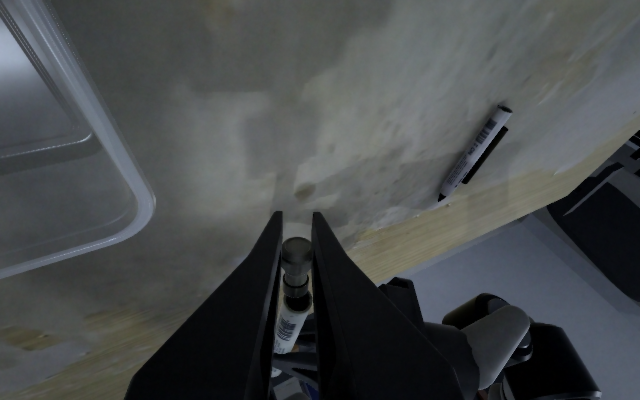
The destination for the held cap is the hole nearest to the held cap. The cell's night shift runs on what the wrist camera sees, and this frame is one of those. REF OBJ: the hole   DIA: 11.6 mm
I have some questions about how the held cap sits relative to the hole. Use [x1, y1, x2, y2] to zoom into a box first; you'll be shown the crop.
[230, 200, 350, 320]
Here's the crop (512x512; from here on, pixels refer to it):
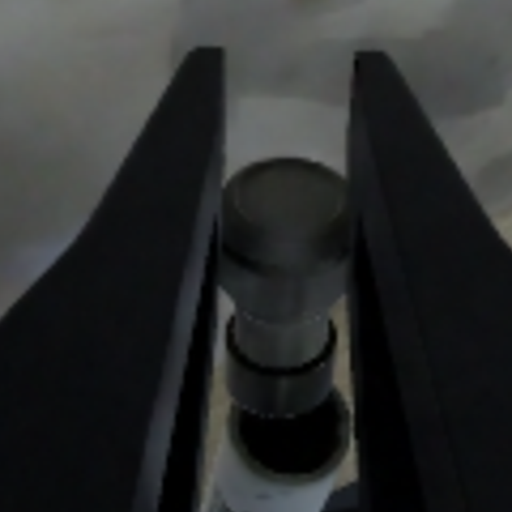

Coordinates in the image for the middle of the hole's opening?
[291, 422]

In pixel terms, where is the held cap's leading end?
[278, 376]

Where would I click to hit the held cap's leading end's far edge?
[295, 337]

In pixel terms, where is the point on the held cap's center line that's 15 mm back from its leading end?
[284, 269]

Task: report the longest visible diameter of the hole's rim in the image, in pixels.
106

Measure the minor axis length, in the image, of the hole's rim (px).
99

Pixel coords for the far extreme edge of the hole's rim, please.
[306, 376]

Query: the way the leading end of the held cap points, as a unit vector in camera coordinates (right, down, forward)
[-0.08, 0.86, 0.51]

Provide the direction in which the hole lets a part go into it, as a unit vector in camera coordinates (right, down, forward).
[-0.22, 0.68, 0.70]

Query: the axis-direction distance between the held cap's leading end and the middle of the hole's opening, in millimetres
14

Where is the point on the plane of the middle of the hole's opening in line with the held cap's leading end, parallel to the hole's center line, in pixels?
[258, 436]

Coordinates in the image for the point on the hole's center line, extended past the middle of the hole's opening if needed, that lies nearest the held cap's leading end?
[312, 363]

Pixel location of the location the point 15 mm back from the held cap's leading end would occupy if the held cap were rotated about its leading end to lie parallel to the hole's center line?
[302, 303]

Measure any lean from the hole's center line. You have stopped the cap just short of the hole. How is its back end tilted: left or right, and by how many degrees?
Left, 11°

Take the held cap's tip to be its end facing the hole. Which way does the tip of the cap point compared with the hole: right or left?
Right

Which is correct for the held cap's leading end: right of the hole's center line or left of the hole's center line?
left

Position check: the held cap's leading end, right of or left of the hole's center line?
left

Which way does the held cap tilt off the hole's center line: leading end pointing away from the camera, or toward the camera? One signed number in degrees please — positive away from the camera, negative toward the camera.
-13

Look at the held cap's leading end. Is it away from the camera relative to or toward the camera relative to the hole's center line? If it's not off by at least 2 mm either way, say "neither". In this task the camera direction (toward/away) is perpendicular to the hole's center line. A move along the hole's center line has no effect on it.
toward

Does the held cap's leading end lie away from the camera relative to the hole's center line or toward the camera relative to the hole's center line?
toward

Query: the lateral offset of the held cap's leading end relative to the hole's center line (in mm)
4
